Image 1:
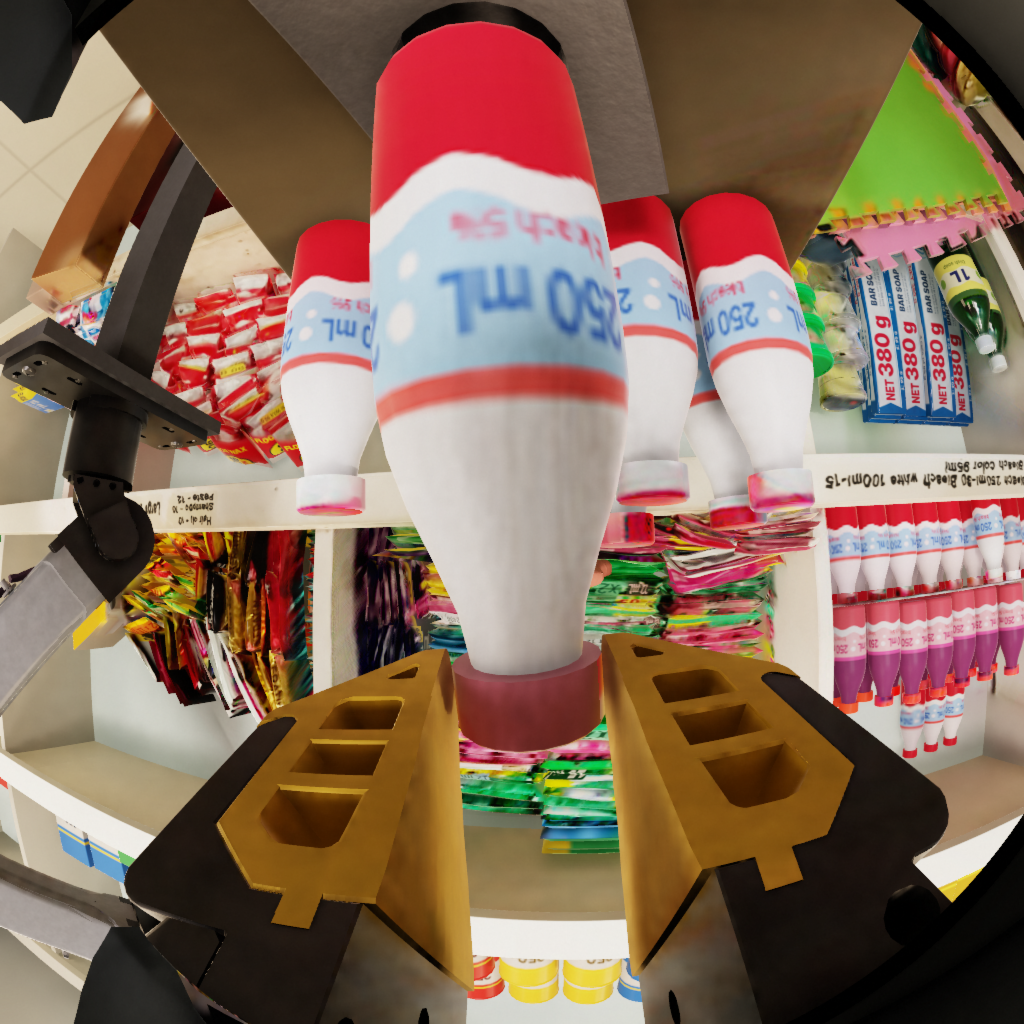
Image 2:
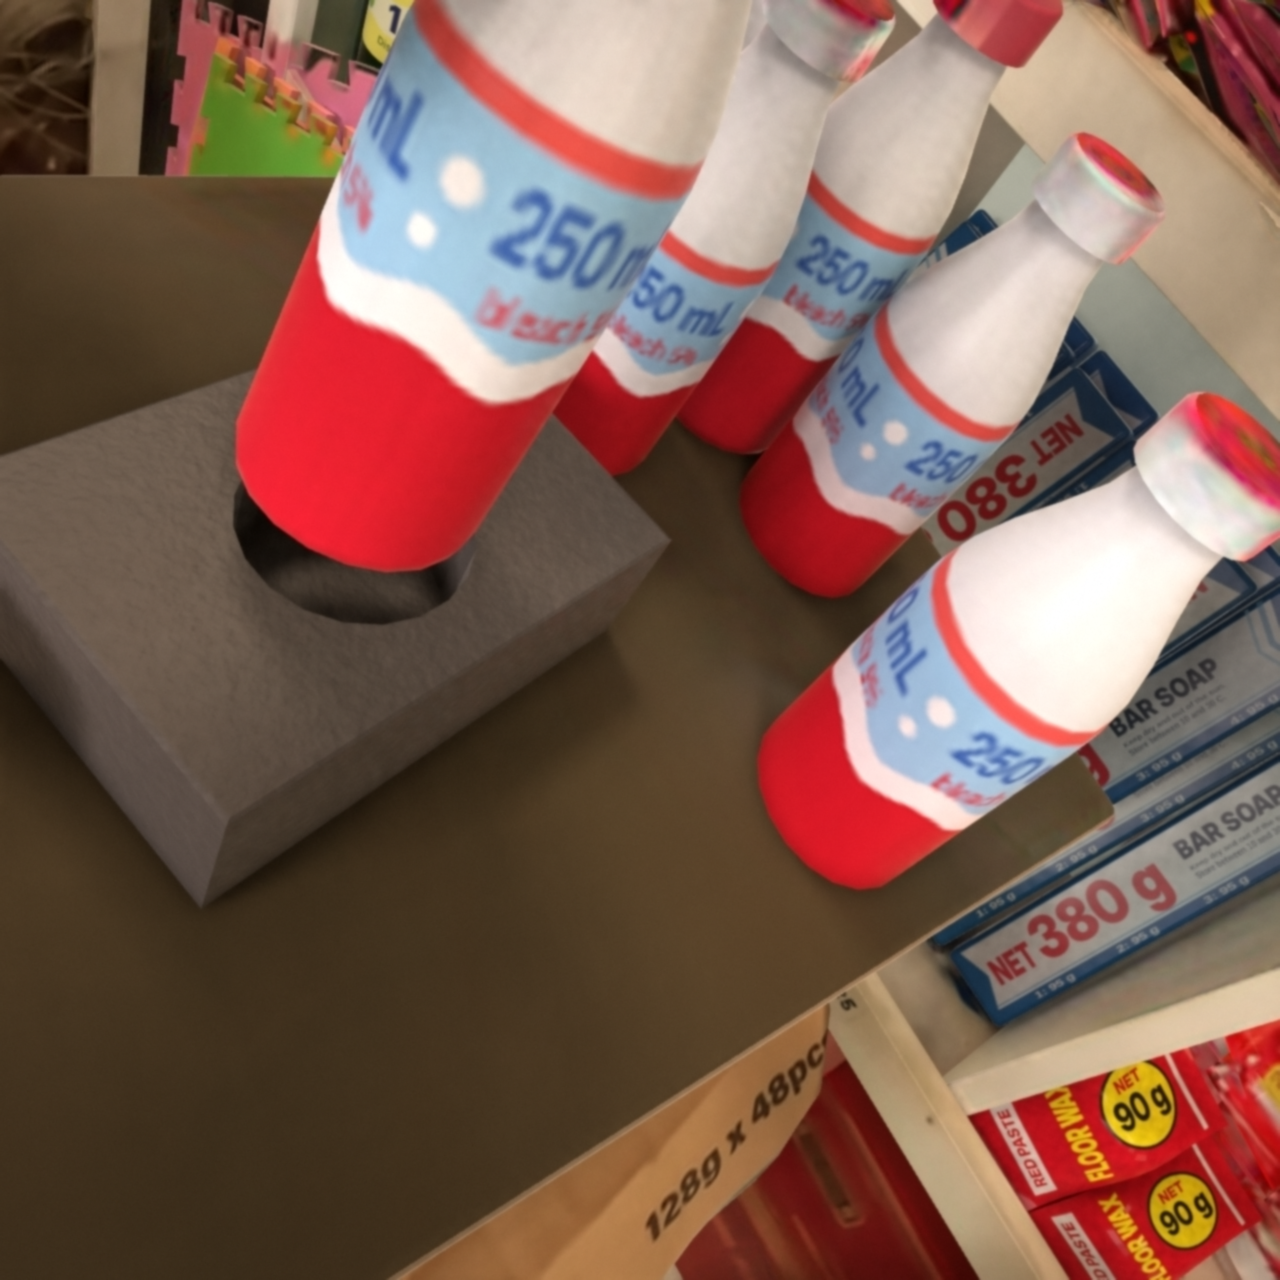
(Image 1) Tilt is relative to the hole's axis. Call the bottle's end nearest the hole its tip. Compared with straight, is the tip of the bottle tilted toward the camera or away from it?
The tip is tilted 10.5° toward the camera.
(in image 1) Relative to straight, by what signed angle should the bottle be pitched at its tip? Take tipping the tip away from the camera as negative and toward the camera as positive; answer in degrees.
-10.5°
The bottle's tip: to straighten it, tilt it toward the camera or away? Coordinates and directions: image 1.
Away, by 10.5°.
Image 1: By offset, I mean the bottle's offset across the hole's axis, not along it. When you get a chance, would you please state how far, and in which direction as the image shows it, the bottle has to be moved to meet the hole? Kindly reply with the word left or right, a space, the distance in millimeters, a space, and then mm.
right 0.9 mm
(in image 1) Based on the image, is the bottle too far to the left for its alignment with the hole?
Yes
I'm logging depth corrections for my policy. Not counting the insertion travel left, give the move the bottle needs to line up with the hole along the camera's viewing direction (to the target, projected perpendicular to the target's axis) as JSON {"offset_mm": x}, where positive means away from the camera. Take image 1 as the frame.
{"offset_mm": 3.7}
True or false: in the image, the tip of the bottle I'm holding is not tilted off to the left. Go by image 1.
False
